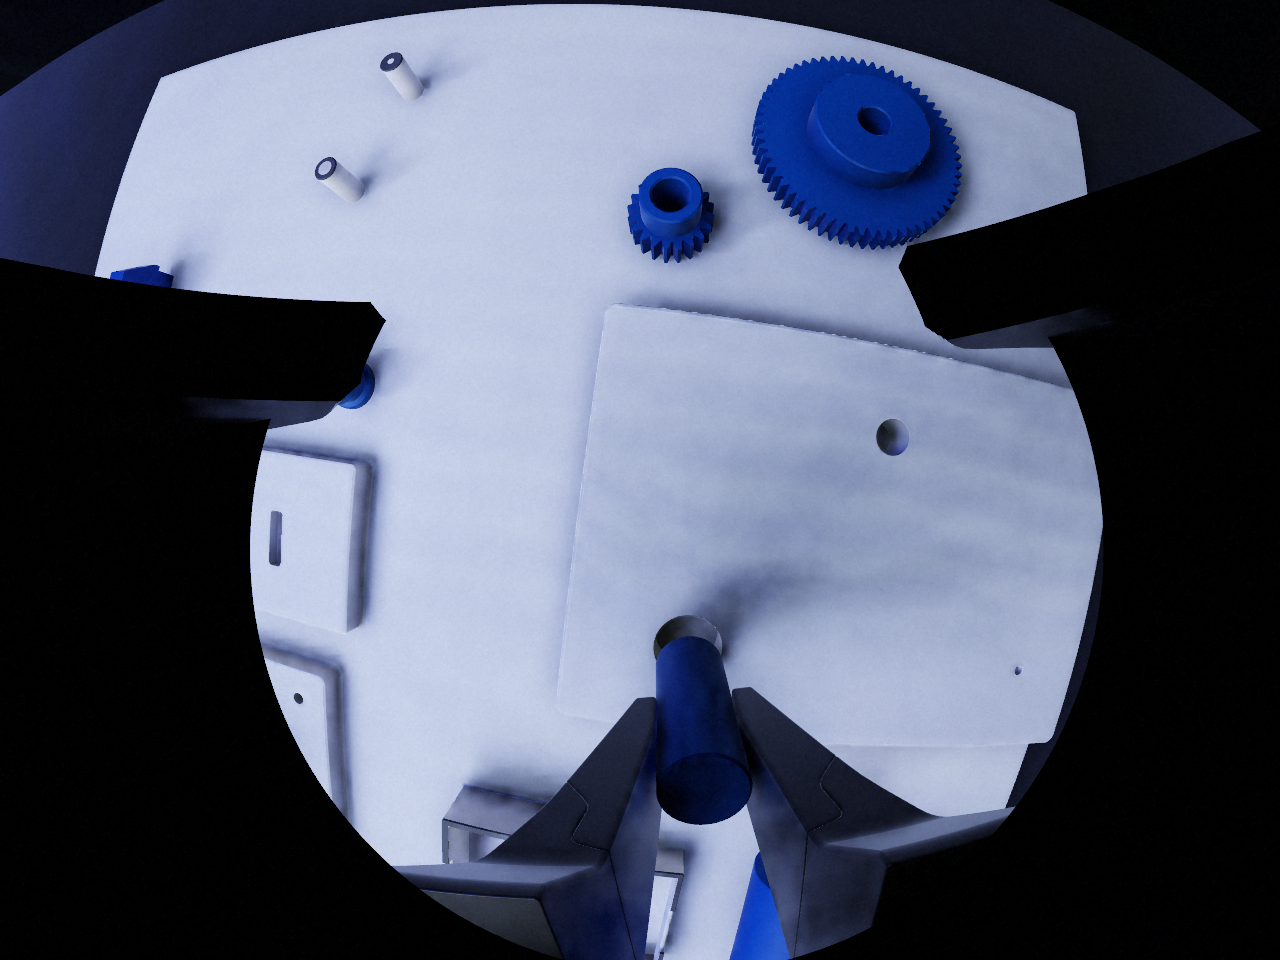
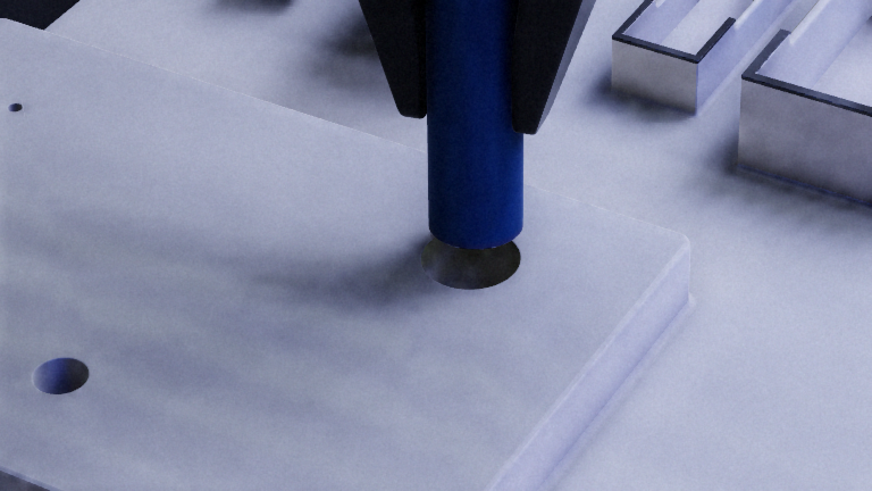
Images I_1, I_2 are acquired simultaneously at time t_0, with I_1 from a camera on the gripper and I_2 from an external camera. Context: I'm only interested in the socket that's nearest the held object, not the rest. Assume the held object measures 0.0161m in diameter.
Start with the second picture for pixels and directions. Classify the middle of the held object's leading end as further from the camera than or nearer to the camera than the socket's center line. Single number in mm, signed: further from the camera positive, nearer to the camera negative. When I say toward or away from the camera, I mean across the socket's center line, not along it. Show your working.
The second picture: leading end at (475, 226), socket at (470, 257)
The first picture: leading end at (689, 665), socket at (687, 647)
Let g be the gap along the axis, d the offset away from the second picture's camera, and s the offset to the right in the second picture
s ≈ 1.0 mm
In the second picture it looks 5.3 mm out along the axis: 0.79 g + 0.62 d = 5.3
In the first picture it looks 4.4 mm out along the axis: 0.32 g + 0.91 d + 0.27 s = 4.4
Solving: g = 4.3 mm, d = 3.0 mm
So: +3.0
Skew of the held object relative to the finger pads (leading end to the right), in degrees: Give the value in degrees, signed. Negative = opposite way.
+1
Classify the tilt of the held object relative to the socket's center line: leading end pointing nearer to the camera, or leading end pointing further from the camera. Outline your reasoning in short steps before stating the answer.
If it were straight, the held object would be seen about 53° from end-on
It's seen about 59° from end-on
Its back end leans 59 - 53 = 6° further from the camera, so its leading end points nearer to the camera
So: nearer
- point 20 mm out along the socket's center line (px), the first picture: (690, 676)
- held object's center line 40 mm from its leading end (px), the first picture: (700, 761)
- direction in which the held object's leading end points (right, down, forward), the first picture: [0.02, -0.14, 0.99]
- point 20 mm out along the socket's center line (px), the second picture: (468, 162)
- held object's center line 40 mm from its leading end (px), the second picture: (474, 16)
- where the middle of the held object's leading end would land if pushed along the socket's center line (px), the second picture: (476, 247)
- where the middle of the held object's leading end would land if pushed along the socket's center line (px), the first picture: (688, 659)
